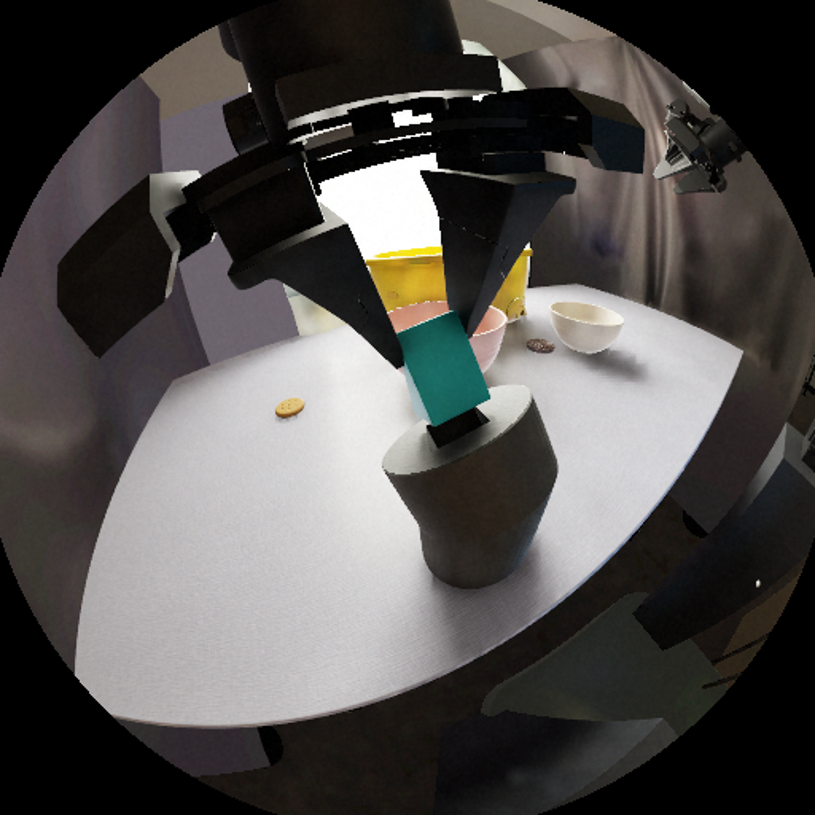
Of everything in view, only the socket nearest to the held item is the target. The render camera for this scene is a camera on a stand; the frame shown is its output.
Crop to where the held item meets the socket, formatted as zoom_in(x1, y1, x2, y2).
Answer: zoom_in(370, 300, 540, 470)
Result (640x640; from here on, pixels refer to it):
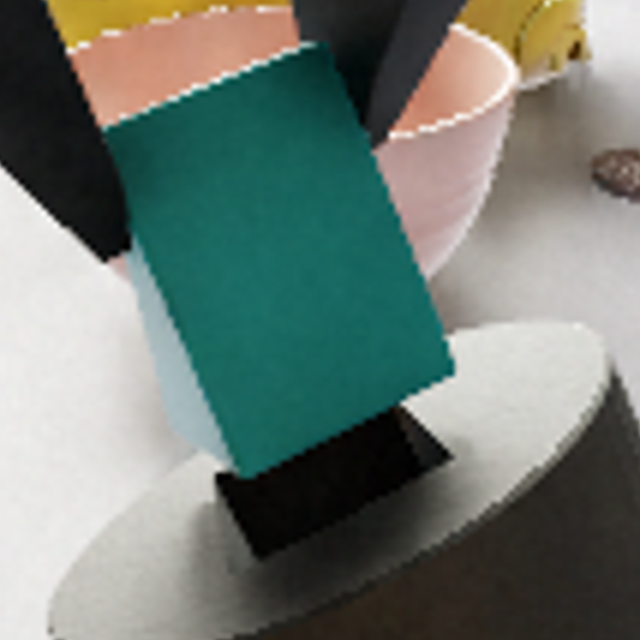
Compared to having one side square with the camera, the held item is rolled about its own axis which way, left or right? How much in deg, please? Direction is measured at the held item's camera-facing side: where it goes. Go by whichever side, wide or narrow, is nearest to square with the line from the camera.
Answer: Right, 14°
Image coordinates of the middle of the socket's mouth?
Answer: x=316, y=468
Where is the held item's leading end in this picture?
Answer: x=301, y=407
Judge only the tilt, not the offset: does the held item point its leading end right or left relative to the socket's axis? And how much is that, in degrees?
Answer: Left, 5°
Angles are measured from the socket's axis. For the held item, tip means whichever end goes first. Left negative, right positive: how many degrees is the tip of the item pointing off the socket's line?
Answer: -5°
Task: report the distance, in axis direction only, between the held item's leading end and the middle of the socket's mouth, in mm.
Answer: 8.4 mm
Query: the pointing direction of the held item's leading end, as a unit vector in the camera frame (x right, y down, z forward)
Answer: [0.40, 0.90, 0.17]
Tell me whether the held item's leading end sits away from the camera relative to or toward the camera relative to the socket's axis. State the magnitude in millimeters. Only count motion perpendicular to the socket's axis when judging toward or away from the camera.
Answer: Hard to tell from this view: somewhere between 5.0 mm toward and 7.0 mm away. A closer look or another angle would help.
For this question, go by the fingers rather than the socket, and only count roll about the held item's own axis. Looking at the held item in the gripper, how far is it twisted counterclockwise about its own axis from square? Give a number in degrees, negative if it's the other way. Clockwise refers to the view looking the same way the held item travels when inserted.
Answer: 1
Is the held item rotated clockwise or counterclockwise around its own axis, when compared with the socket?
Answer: Counterclockwise
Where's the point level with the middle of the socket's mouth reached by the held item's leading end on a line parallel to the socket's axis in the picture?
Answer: x=330, y=462
